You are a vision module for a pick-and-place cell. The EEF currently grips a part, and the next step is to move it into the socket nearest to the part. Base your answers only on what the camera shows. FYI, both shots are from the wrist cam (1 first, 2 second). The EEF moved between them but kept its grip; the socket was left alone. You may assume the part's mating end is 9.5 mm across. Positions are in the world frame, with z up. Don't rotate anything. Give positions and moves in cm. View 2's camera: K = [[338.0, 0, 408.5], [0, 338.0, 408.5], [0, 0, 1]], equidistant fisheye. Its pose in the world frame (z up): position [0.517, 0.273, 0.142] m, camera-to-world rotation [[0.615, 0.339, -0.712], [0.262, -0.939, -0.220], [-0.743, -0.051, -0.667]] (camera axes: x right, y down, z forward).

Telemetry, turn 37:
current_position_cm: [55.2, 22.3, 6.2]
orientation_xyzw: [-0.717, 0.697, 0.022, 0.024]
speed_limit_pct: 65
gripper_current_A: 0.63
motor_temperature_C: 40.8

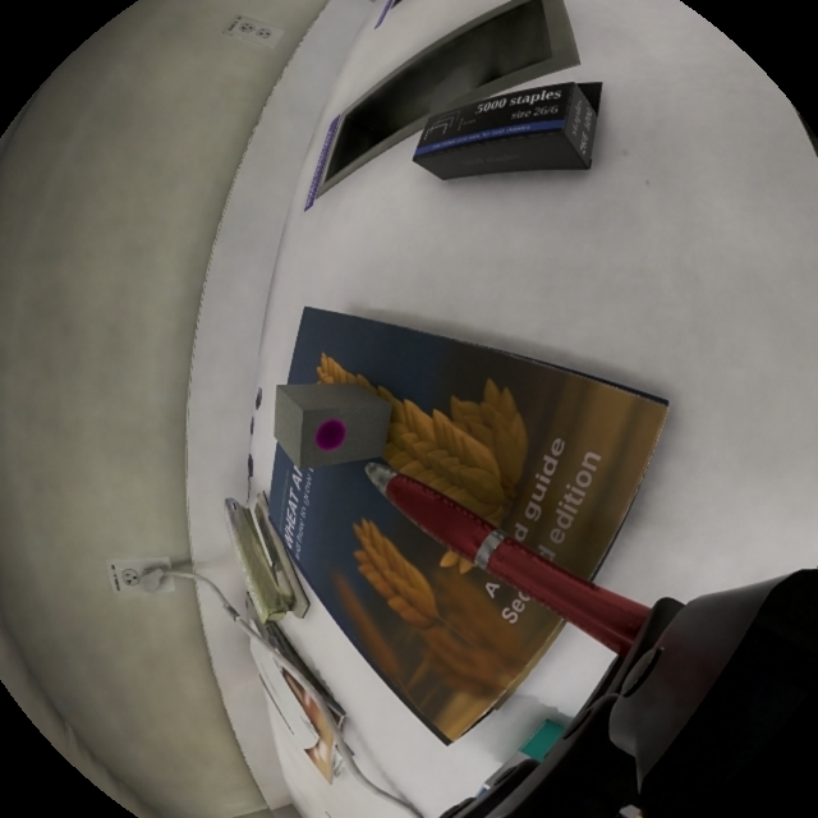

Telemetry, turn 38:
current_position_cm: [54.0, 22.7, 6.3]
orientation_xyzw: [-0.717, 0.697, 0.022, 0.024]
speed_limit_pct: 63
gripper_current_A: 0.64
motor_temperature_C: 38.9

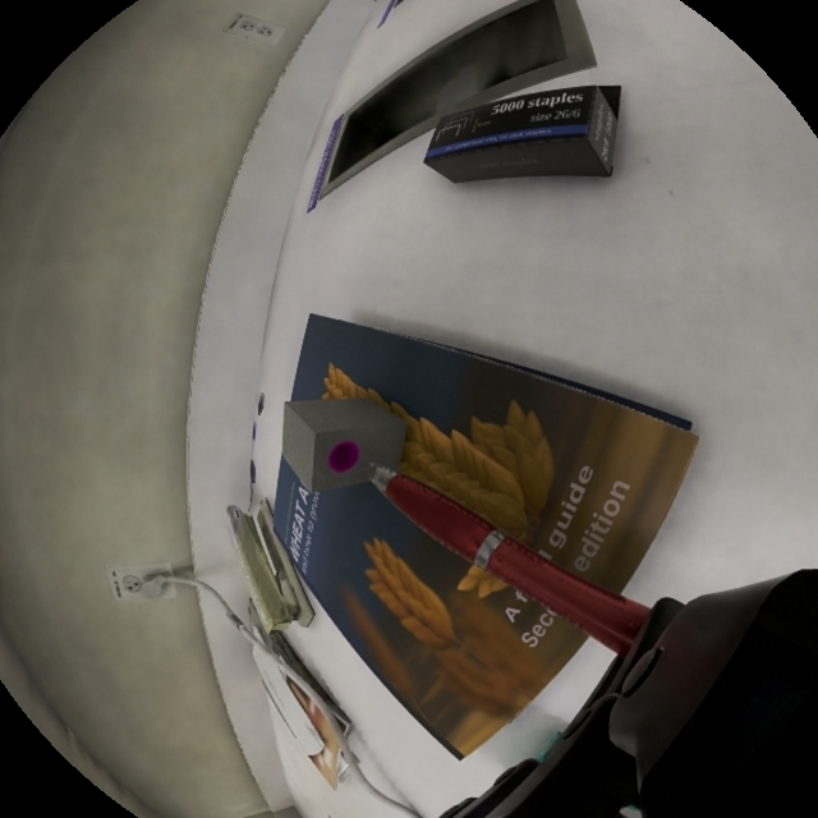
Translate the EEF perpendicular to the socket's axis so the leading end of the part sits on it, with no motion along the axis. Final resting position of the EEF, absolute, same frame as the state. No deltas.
[54.0, 22.5, 6.5]

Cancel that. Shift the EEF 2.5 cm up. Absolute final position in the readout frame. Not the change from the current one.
[54.0, 22.7, 8.8]
